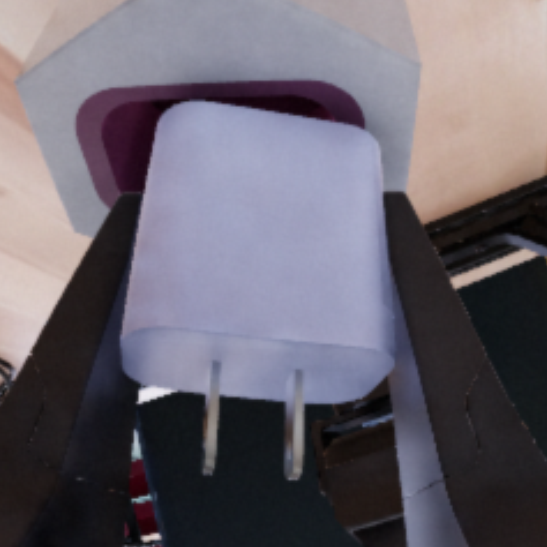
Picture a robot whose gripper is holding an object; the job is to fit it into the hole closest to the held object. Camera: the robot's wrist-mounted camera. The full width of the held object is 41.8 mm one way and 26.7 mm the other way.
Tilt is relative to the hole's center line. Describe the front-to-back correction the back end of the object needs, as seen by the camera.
Leaning toward the camera

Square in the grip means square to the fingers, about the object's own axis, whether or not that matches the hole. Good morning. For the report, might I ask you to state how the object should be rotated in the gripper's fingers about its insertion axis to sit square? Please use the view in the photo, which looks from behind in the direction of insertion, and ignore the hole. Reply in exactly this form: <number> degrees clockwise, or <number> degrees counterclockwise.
13.5 degrees counterclockwise

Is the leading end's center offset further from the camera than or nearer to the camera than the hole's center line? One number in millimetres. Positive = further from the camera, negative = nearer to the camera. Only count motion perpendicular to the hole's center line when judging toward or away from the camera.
-3.3

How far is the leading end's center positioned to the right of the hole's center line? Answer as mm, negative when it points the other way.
+8.4

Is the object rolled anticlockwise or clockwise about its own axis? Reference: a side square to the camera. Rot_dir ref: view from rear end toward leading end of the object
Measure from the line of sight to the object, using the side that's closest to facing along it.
clockwise

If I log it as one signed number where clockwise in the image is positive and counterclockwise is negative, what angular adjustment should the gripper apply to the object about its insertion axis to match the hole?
-14.9°

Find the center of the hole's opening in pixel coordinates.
(220, 159)

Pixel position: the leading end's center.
(264, 159)

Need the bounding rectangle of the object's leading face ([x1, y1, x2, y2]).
[154, 100, 379, 207]

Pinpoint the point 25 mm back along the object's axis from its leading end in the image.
(259, 273)

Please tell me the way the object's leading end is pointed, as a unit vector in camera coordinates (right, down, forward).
[0.01, -0.83, 0.56]

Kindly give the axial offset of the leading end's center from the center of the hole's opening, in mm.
2.1

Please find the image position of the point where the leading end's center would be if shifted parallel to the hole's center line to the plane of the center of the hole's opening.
(265, 151)
